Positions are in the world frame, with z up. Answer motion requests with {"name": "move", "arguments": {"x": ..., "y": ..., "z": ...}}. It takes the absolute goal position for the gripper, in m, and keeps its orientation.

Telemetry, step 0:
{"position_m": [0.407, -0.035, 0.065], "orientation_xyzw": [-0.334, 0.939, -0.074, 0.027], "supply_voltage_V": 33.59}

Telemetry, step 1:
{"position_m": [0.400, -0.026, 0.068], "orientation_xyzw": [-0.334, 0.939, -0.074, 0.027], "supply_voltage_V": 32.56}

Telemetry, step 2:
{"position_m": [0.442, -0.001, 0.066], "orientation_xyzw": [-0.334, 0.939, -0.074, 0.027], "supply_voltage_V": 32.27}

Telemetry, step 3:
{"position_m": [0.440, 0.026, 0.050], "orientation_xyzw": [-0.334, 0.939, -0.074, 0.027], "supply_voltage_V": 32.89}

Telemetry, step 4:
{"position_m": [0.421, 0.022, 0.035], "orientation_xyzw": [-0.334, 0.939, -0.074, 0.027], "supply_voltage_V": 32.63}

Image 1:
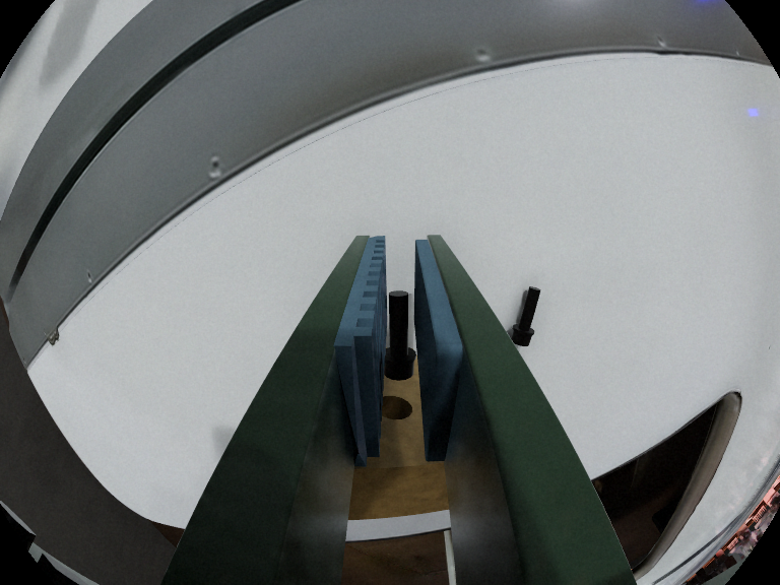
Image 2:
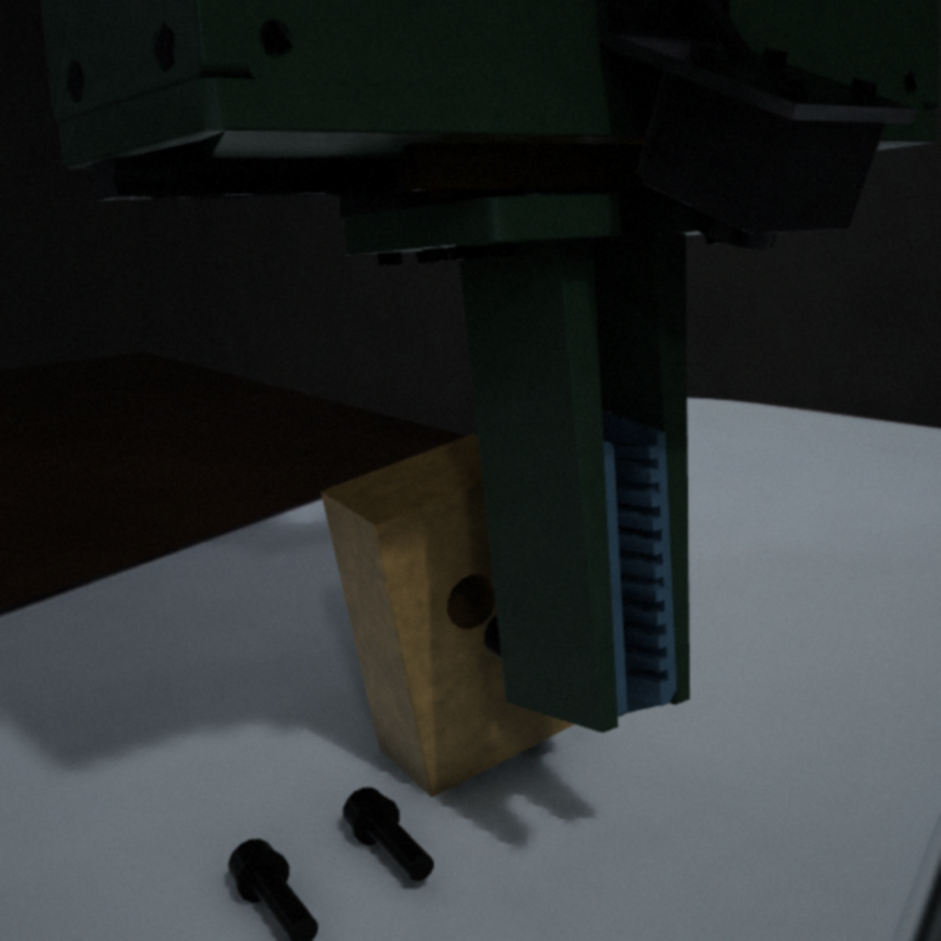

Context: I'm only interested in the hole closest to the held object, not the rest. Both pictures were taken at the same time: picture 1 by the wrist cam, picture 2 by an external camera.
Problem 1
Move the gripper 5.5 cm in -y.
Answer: {"name": "move", "arguments": {"x": 0.421, "y": -0.033, "z": 0.035}}
